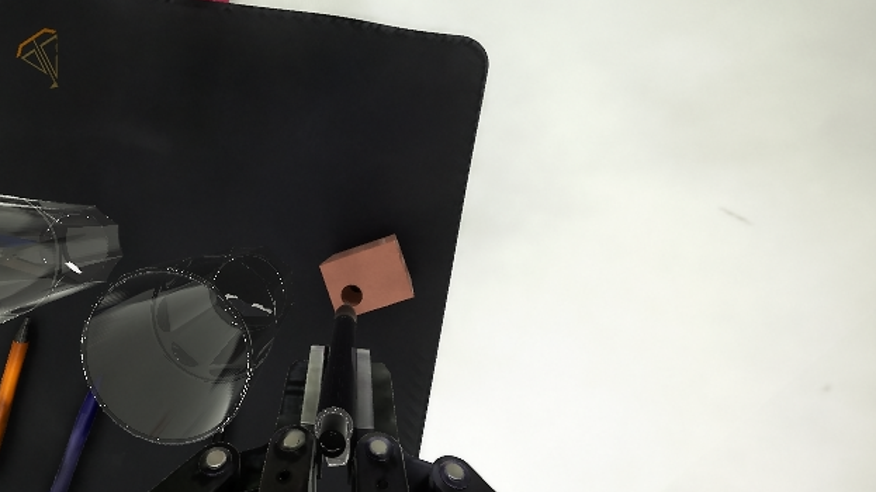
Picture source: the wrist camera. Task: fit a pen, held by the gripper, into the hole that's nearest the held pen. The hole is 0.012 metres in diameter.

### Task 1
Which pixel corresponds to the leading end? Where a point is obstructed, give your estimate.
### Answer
(346, 305)
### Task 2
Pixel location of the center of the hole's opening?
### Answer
(351, 295)
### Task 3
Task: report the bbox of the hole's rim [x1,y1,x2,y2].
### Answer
[340, 284, 362, 306]
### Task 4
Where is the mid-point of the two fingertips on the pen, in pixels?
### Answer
(340, 368)
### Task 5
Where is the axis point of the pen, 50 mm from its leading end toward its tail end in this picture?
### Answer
(343, 334)
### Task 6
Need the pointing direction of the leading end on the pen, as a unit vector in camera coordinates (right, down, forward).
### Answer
[0.04, -0.02, 1.00]
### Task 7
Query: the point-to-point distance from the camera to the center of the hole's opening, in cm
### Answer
24.7 cm
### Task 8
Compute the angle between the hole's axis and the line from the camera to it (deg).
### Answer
13°
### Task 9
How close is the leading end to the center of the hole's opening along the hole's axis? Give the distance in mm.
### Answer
Hard to tell when looking along the axis: probably 0 to 17 mm. A side view would help.
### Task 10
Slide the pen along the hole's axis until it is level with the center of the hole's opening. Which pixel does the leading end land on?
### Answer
(348, 303)
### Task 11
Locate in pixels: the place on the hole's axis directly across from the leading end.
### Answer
(350, 298)
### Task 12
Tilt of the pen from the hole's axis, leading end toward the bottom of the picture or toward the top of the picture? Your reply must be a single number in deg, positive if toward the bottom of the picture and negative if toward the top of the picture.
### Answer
-1
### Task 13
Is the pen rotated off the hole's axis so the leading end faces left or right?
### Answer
Left
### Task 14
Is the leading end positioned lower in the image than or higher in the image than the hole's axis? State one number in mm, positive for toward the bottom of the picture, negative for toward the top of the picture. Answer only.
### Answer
+4.1
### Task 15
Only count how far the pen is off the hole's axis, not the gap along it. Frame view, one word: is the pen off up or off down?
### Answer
down
